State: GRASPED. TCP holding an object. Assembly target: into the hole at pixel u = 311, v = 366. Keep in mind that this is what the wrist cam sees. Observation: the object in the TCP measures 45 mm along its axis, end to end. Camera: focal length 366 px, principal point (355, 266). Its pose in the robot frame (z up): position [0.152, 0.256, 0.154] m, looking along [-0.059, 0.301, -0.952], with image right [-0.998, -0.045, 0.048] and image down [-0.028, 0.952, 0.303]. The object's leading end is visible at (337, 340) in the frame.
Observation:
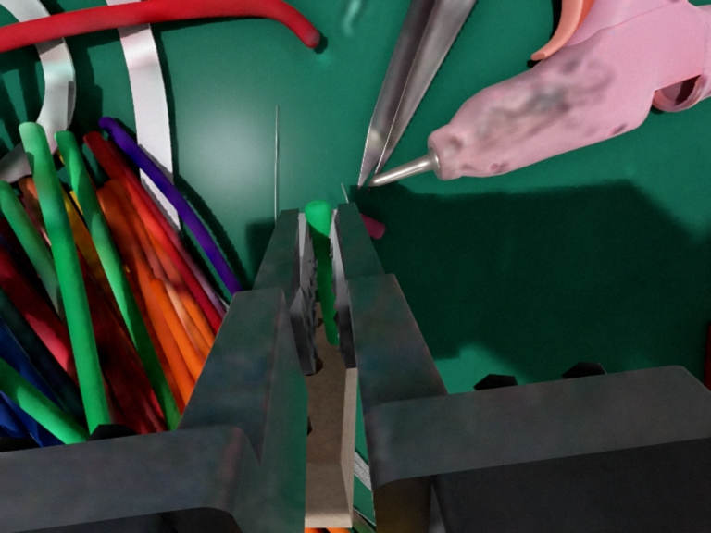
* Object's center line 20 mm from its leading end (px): (329, 287)
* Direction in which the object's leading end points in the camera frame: [0.08, 0.83, 0.55]
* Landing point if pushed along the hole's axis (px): (339, 351)
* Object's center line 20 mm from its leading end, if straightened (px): (330, 286)
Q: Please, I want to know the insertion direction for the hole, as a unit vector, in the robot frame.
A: [-0.13, 0.96, -0.25]
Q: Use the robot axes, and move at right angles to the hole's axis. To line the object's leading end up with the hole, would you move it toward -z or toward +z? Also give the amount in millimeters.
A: 4.7 mm +z
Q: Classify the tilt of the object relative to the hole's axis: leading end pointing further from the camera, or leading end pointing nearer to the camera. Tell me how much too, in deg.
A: 1° further
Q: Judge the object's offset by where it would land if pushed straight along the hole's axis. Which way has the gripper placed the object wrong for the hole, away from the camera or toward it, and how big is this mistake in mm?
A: Away from the camera, 3.8 mm.
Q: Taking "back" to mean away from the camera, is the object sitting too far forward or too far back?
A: too far back
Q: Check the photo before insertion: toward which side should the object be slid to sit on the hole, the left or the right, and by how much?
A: The left, 9.0 mm
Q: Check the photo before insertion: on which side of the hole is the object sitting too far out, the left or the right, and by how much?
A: The right, 9.0 mm
